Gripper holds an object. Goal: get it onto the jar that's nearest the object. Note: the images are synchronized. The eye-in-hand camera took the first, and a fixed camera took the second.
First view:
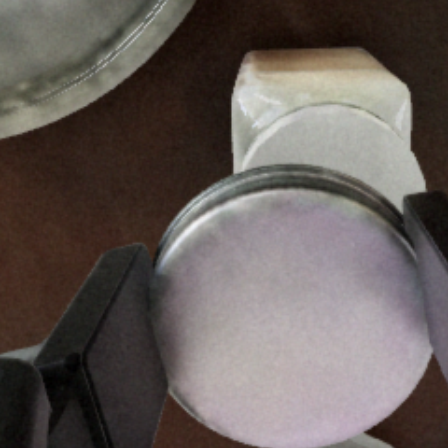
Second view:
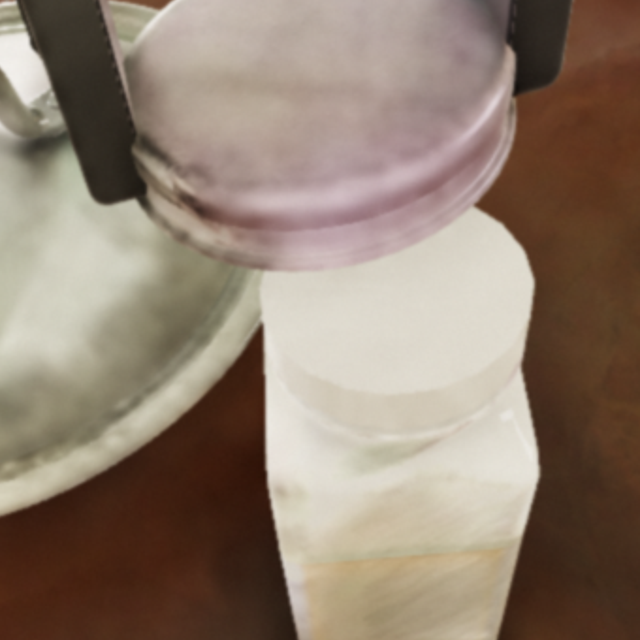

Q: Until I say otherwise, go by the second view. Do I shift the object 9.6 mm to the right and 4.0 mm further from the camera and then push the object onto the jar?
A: Yes. It's already straight, so go ahead.
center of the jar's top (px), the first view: (331, 206)
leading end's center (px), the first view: (289, 295)
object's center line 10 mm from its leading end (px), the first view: (289, 326)
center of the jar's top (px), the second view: (392, 284)
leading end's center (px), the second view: (312, 131)
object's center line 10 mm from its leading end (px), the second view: (305, 60)
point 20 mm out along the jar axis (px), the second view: (394, 182)
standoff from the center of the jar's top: 32.8 mm
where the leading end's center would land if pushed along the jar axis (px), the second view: (325, 309)
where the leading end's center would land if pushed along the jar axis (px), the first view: (284, 224)
